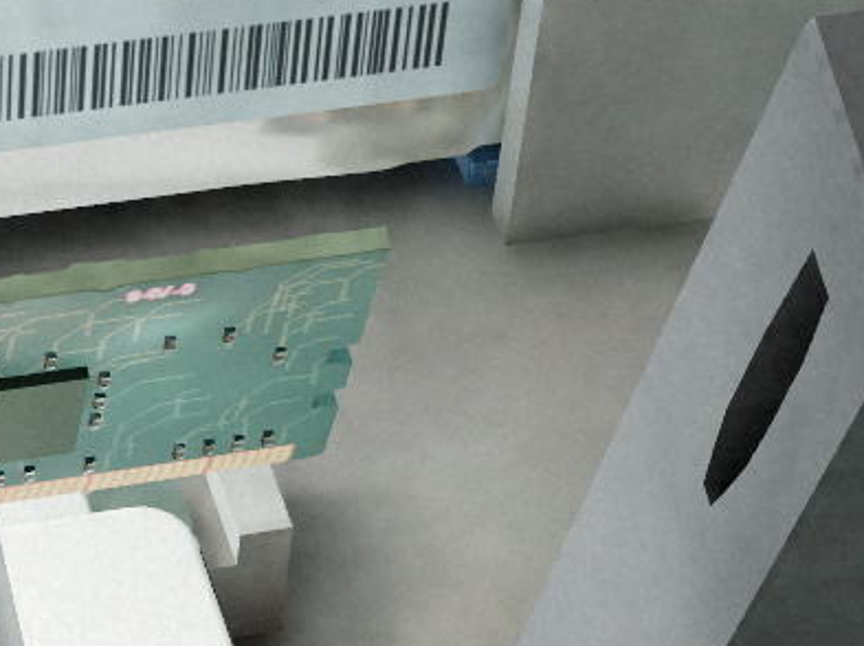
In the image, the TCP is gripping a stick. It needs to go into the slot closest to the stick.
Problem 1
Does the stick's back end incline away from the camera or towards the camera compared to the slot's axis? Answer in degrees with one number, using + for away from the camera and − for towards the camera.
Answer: 1
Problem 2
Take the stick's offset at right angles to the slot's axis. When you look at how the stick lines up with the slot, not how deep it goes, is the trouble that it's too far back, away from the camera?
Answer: Yes
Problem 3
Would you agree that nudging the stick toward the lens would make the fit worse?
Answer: No
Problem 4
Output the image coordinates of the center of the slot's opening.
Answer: (761, 390)
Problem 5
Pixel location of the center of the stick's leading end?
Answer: (353, 346)
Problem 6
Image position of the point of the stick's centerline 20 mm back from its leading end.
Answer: (63, 388)
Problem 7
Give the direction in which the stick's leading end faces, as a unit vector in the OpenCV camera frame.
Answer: [0.94, -0.14, 0.31]
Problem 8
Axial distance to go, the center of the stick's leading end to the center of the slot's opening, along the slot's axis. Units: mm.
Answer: 24.2 mm
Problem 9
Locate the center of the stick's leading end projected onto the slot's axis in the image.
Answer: (416, 443)
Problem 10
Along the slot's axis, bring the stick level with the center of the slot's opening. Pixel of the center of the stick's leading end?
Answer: (687, 298)
